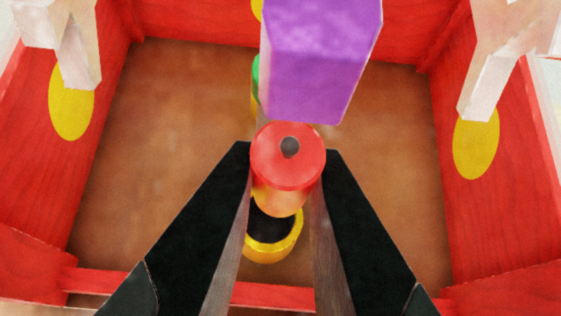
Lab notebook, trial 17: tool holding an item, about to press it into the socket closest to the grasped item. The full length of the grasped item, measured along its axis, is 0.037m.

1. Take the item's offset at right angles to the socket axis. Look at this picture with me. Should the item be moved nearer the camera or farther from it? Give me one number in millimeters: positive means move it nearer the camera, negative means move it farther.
+4.1 mm

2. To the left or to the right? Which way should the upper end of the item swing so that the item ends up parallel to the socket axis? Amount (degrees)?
0 degrees

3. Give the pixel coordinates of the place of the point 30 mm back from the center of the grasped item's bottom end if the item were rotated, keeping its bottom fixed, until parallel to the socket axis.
[291, 136]

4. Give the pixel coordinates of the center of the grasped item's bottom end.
[279, 191]

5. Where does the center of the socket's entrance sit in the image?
[268, 216]

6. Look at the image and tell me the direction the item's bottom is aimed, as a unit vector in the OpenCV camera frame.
[-0.05, 0.30, 0.95]

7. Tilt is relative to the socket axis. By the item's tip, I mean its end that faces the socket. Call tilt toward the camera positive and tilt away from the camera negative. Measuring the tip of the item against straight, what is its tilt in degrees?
-8°

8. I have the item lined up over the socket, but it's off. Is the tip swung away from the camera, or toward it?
Away from the camera.

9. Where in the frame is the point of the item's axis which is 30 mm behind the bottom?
[287, 155]

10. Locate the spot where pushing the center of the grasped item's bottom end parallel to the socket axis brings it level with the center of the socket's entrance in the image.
[277, 204]

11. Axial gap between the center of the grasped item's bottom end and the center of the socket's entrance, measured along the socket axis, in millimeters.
10.6 mm

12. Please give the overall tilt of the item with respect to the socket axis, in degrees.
8 degrees
